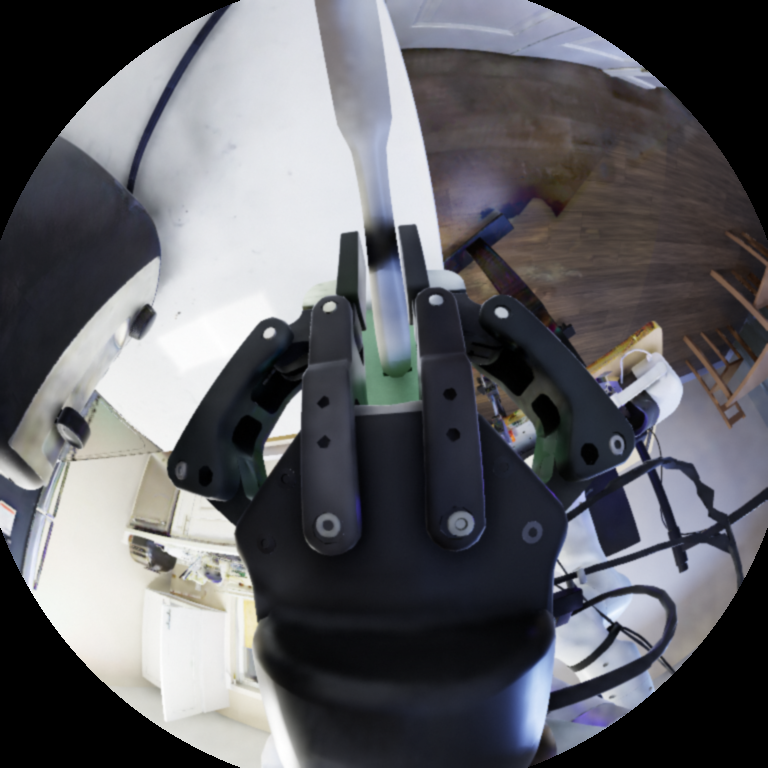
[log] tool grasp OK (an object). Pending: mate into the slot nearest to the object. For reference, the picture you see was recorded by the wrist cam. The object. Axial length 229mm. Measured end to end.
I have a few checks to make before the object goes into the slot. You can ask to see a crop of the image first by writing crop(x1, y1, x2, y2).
crop(330, 310, 460, 440)
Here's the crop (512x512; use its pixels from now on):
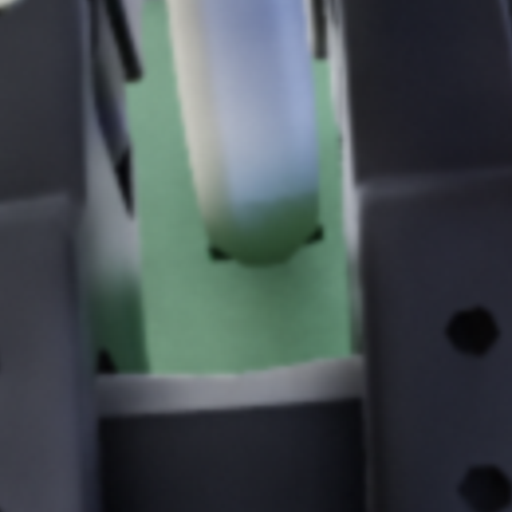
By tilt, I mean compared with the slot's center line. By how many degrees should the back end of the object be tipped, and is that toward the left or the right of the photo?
6°, toward the left.
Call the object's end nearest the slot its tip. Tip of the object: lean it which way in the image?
Right
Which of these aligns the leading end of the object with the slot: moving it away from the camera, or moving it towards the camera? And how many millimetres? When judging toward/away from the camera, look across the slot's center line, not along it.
Away, 5.4 mm
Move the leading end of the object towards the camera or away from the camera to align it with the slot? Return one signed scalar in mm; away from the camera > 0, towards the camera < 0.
5.4
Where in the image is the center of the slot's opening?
[265, 245]
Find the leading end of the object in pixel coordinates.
[265, 260]
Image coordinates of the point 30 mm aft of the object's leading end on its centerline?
[247, 104]
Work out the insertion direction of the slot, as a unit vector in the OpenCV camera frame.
[0.21, 0.65, 0.73]
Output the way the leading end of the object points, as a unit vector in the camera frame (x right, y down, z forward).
[0.11, 0.66, 0.74]
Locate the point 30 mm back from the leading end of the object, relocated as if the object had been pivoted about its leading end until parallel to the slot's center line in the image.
[224, 106]
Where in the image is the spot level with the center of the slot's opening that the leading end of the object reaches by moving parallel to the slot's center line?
[268, 271]
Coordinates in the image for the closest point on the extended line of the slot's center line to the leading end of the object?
[263, 234]
